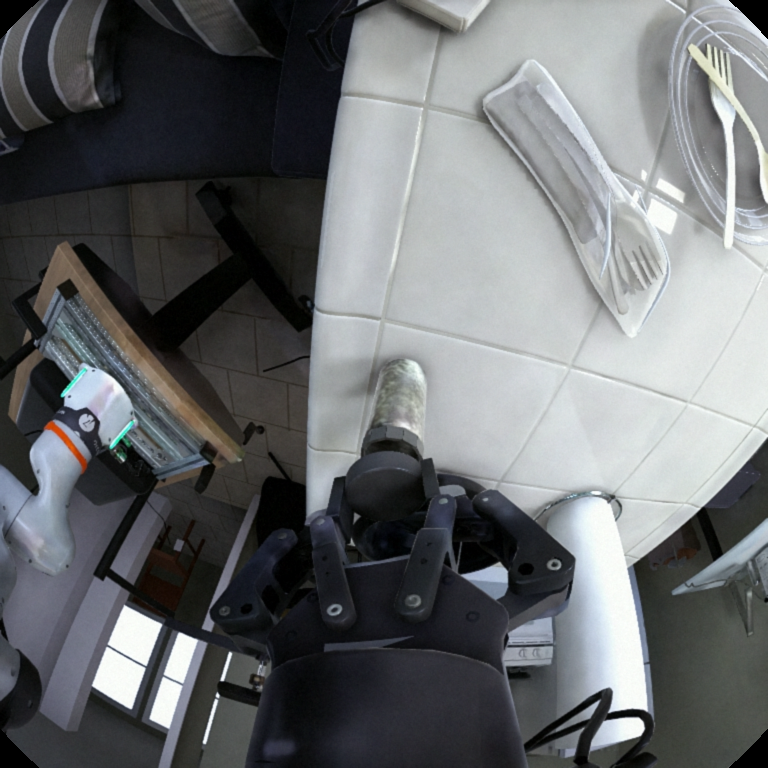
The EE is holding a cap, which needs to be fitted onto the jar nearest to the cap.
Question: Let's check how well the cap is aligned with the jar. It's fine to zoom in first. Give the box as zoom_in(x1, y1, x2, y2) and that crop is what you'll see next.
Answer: zoom_in(320, 380, 460, 520)
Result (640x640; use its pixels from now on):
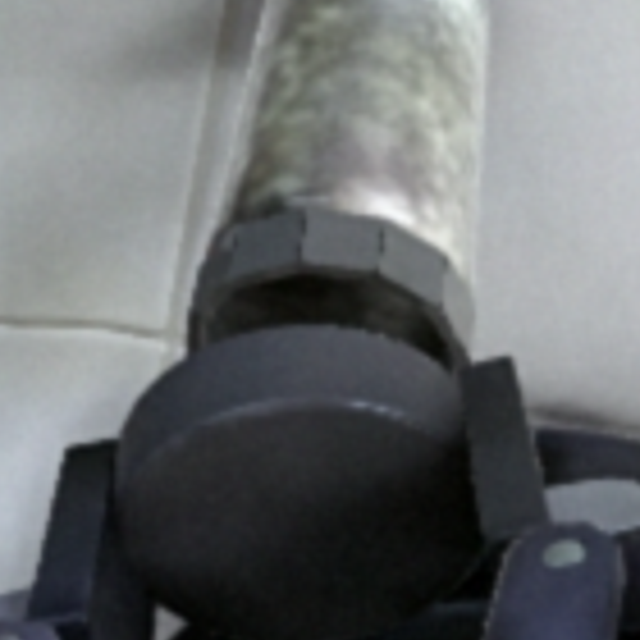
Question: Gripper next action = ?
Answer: Tilt the cap's back end 10° to the left and 7° away from the viewer, pivoting on its leading end. Shift the cap 1 mm to the right and 7 mm away from the viewer. Then guide it straight on.
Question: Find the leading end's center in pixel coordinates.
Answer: (299, 458)
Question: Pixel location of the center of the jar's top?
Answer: (324, 365)
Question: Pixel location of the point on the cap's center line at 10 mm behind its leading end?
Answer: (304, 518)
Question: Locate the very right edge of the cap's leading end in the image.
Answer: (478, 461)
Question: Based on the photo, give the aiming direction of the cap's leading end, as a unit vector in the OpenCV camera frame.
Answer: [-0.06, -0.52, 0.85]
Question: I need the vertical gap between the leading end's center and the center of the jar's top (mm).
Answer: 21 mm
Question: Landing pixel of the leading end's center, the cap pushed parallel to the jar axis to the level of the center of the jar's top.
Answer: (319, 331)
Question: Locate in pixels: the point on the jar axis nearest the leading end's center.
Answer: (305, 490)
